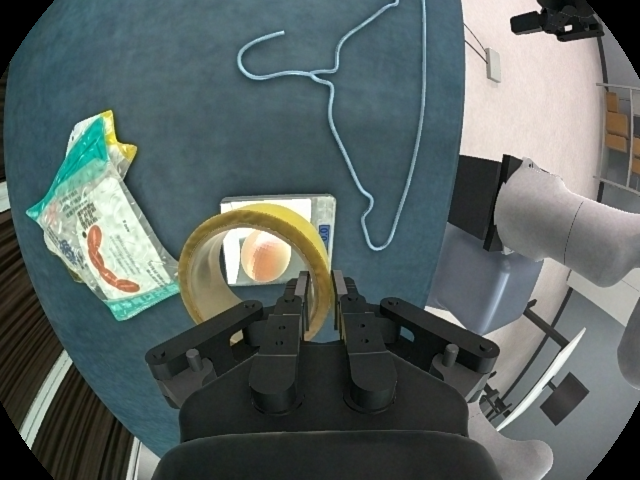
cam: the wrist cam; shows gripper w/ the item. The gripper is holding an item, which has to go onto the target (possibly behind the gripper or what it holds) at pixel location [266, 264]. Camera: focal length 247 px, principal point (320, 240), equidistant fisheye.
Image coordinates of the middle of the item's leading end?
(265, 265)

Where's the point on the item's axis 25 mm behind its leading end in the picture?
(258, 277)

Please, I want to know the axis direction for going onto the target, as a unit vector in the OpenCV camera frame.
[-0.21, -0.37, 0.90]

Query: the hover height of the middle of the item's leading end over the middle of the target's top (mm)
22.8

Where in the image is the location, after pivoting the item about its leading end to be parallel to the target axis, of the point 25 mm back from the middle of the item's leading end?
(266, 281)

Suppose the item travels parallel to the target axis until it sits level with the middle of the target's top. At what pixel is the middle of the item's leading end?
(265, 253)

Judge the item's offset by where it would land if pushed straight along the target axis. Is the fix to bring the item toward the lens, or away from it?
Away from the lens, 11.1 mm.

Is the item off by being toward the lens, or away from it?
Toward the lens, 11.1 mm.

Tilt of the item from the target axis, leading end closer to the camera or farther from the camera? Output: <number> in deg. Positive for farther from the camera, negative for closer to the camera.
9

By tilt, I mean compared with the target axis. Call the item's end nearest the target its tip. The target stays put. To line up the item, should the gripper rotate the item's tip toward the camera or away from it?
Rotate the tip 9° toward the camera.

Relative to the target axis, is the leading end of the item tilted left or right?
right

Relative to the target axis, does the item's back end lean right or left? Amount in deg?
13° left
